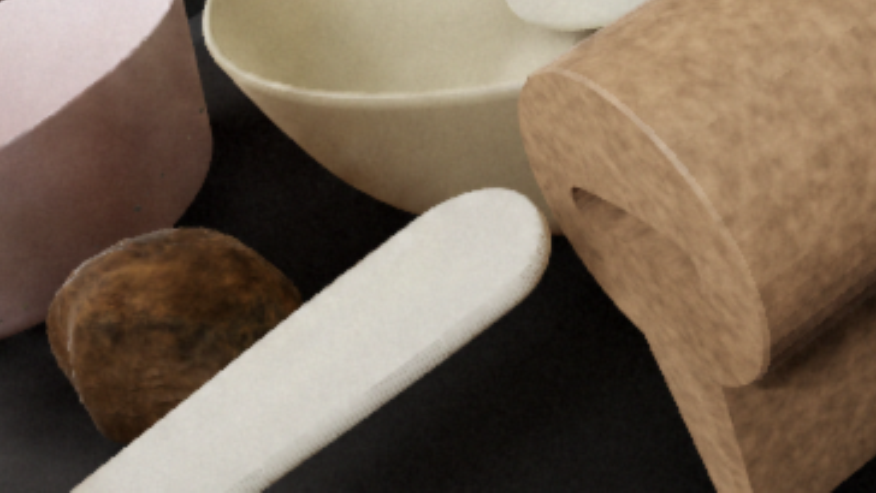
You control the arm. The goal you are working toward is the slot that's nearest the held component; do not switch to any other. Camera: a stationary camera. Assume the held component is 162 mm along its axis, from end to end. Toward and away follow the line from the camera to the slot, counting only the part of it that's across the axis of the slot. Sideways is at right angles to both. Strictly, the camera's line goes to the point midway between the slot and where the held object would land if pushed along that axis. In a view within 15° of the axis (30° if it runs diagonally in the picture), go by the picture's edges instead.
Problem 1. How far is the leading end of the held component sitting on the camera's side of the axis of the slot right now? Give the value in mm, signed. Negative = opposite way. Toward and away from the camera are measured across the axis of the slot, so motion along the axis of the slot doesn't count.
-4.2
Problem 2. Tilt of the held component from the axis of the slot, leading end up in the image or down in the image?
Up
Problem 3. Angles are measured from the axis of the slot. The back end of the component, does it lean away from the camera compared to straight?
Yes
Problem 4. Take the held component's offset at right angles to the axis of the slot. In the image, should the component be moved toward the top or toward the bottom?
Bottom
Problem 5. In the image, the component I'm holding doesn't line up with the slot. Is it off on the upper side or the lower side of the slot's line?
upper
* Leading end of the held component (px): (530, 201)
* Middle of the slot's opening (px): (629, 229)
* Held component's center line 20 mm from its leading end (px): (397, 309)
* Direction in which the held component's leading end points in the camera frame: [0.78, -0.58, 0.24]
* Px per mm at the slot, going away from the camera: 3.1
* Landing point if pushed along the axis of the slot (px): (574, 172)
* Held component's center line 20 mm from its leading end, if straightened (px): (388, 295)
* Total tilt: 6°
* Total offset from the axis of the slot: 9.9 mm
